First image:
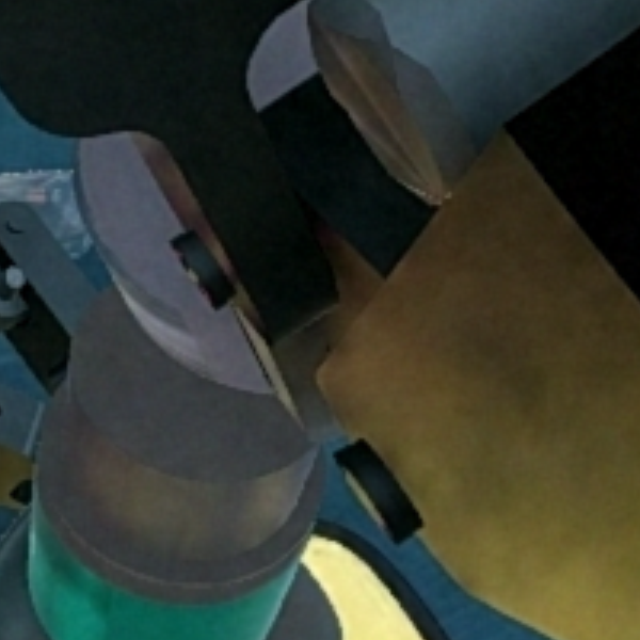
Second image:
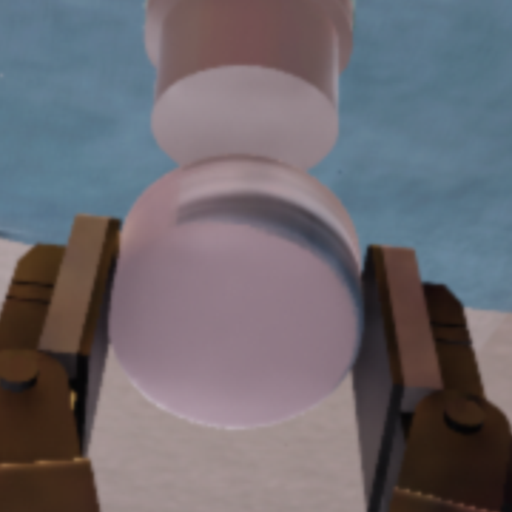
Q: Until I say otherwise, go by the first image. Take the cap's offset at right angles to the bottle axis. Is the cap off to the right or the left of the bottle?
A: It's off to the right.
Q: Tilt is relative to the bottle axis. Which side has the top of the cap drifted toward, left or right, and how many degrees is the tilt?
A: Left, 16°
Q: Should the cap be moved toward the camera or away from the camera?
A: toward the camera
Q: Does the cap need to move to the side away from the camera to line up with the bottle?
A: No
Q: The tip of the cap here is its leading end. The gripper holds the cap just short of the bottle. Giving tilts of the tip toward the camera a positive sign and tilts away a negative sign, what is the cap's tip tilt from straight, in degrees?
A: -19°
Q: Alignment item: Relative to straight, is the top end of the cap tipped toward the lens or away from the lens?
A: The top end is tipped 19° toward the lens.
